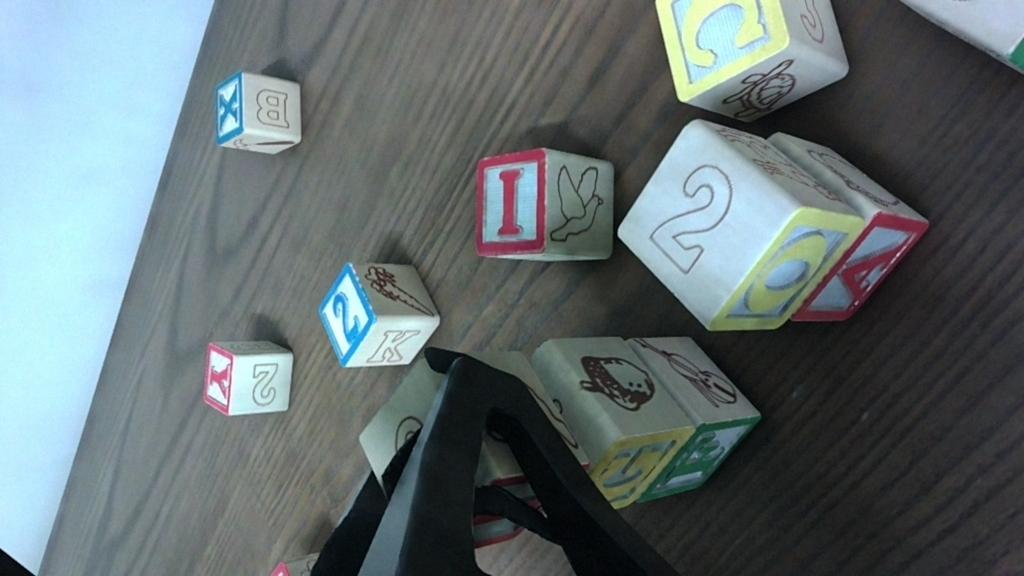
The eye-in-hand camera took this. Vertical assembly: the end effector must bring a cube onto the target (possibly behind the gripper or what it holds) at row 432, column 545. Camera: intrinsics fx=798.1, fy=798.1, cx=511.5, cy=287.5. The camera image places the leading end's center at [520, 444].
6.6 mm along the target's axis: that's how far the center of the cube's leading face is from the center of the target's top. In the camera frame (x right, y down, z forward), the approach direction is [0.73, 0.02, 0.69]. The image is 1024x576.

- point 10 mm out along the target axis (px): [513, 436]
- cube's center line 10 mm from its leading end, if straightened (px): [487, 450]
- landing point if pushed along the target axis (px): [541, 441]
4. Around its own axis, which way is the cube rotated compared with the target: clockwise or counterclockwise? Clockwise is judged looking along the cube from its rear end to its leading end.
clockwise
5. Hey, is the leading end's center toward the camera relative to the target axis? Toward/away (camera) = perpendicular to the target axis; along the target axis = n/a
no
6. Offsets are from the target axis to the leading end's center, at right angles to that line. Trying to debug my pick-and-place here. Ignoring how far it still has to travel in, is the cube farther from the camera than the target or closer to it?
Farther
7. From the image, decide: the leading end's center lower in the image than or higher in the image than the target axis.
lower
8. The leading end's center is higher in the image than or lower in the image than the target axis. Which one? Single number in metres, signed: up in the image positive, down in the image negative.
-0.0020
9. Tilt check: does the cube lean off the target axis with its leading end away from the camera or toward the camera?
away
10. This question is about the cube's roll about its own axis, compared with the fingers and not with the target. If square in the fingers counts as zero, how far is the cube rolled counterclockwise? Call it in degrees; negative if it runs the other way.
1
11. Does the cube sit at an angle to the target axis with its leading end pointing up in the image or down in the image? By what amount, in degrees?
down, 1 degree
